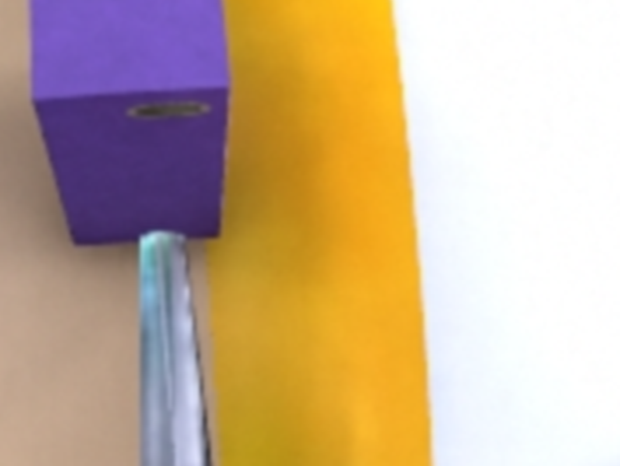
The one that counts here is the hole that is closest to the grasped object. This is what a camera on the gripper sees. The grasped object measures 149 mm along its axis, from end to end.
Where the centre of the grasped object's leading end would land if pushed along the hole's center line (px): (154, 111)
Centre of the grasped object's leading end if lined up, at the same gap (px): (177, 231)
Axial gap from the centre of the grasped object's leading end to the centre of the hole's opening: 24.8 mm
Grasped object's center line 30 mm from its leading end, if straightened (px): (171, 395)
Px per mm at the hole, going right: 5.5
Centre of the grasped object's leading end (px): (161, 232)
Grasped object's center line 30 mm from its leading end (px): (171, 398)
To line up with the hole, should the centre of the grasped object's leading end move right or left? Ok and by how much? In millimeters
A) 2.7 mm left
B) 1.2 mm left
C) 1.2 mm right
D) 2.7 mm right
D
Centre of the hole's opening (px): (168, 110)
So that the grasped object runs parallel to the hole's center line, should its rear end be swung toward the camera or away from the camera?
Toward
